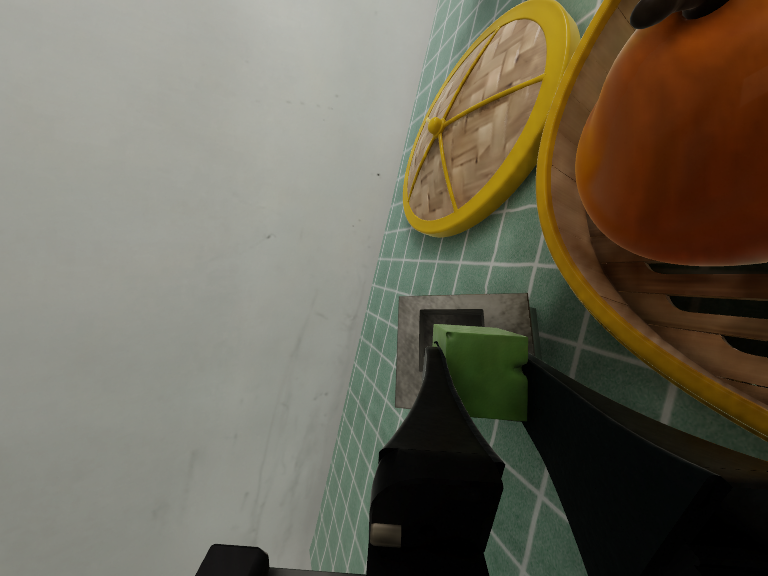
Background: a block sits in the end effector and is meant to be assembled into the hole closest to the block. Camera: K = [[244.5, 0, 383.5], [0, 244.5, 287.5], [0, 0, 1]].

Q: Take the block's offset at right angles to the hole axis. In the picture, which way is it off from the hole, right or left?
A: right
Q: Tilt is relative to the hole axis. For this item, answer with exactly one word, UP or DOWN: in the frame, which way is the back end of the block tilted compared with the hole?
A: DOWN
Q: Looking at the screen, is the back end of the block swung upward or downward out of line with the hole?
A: downward
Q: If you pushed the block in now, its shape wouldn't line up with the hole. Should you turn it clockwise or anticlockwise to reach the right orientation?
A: Turn it anticlockwise.
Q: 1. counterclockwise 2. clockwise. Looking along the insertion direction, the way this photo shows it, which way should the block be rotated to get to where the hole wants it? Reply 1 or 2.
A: 1
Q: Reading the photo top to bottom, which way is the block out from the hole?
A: Toward the bottom
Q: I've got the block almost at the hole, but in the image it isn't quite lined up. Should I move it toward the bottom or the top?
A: top
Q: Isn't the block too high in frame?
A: No
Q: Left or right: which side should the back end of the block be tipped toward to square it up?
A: Left
